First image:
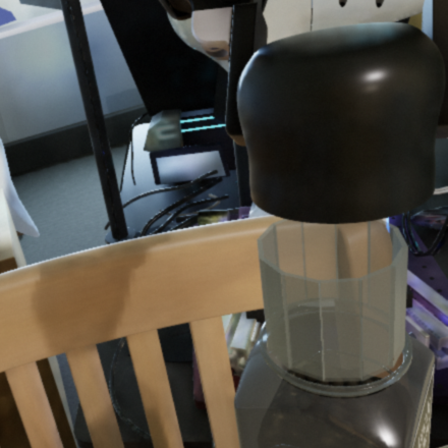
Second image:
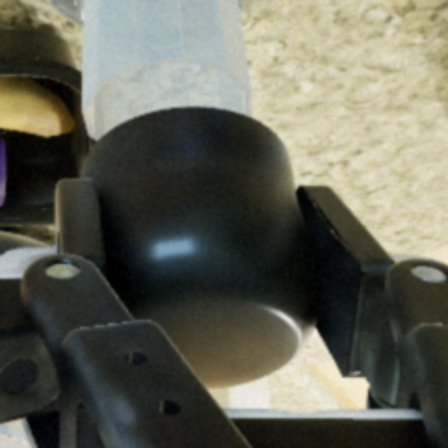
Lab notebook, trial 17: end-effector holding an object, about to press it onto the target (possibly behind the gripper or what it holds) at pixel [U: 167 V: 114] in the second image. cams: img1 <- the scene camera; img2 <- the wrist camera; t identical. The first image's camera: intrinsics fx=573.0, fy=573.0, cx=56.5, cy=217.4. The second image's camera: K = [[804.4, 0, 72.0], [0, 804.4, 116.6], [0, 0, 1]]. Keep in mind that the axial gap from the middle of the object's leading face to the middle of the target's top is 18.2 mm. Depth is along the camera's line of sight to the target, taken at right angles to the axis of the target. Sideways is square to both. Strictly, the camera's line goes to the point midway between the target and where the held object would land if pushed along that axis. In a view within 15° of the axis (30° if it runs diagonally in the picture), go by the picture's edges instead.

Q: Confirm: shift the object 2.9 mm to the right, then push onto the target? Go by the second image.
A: No. That move goes the wrong way. Swing the object's tail end 4.4° away from the viewer, pivoting on its leading end. Shift the object 2.9 mm to the left. Then push it straight on.
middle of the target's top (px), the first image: [328, 243]
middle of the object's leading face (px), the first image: [337, 187]
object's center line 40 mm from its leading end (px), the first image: [332, 43]
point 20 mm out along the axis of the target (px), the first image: [325, 183]
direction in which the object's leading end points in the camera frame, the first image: [0.22, 0.90, 0.38]
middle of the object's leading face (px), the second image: [185, 177]
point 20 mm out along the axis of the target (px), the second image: [172, 185]
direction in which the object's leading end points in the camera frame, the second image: [0.02, -0.74, 0.67]
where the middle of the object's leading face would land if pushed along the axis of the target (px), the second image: [179, 113]
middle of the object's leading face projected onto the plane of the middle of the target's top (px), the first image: [338, 242]
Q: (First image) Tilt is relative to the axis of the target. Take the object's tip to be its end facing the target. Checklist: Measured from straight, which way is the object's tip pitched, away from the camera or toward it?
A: The tip is pitched 4.4° toward the camera.
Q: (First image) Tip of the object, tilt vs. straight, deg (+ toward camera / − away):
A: 4.4°
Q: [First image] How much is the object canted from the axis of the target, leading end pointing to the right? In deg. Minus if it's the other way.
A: 0.3
